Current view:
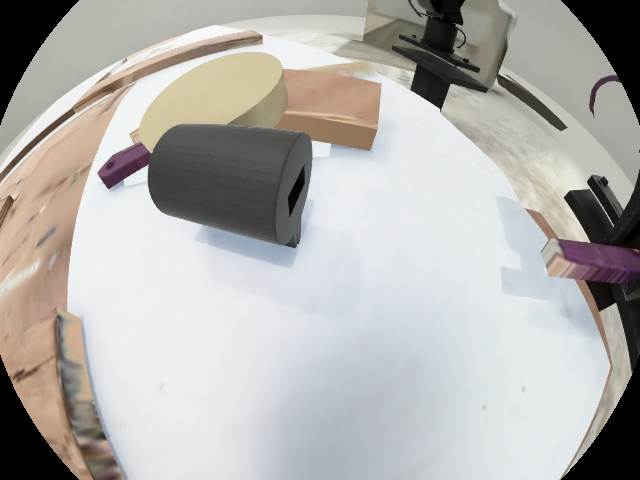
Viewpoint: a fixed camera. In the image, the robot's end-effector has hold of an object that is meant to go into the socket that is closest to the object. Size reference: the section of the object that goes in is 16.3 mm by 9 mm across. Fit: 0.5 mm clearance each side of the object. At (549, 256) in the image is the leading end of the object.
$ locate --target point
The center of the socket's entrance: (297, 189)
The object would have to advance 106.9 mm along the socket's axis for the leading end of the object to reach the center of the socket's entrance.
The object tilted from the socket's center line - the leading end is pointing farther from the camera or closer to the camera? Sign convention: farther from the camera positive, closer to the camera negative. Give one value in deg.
8

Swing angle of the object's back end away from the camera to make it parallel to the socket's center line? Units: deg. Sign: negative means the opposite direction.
8

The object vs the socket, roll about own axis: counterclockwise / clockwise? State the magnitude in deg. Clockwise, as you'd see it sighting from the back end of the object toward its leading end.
Clockwise, 8°

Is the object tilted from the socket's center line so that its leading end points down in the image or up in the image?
Down

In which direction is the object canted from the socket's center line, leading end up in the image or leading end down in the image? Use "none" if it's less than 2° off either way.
Down

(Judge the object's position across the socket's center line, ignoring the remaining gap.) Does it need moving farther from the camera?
Yes.
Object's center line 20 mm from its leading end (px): (576, 259)
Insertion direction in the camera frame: [-0.97, -0.24, 0.10]
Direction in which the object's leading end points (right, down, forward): [-0.96, -0.10, 0.26]
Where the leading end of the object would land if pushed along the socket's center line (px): (296, 184)
